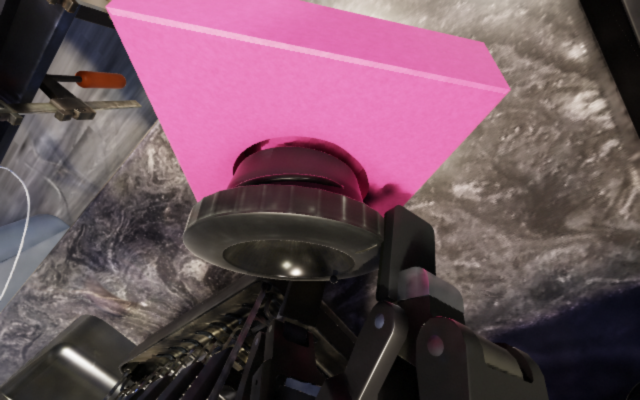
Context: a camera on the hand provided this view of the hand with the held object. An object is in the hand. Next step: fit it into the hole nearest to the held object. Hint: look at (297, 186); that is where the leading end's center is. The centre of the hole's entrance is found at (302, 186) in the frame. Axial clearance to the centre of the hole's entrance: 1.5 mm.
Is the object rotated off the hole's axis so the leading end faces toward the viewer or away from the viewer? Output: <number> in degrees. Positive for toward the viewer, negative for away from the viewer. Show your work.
Leading end at (297, 186)
30 mm back along its center line: (292, 238)
If it were straight, that would be at (292, 237)
The difference has a component of 0.8 px away from the viewer
At about 0.81 px/mm, that's 0.8 / 0.81 = 1.0 mm
Its rear end leans asin(1.0 / 30) = 2° that way, so its leading end points toward the viewer
Answer: +2

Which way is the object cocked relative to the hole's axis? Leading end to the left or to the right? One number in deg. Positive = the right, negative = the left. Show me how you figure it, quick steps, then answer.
Leading end at (297, 186)
30 mm back along its center line: (292, 238)
If it were straight, that would be at (292, 237)
The difference has a component of 0.3 px to the right
At about 2.1 px/mm, that's 0.3 / 2.1 = 0.1 mm
Its rear end leans asin(0.1 / 30) = 0° that way
Answer: 0
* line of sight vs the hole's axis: 56 degrees
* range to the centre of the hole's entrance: 13.9 cm
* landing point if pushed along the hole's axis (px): (297, 183)
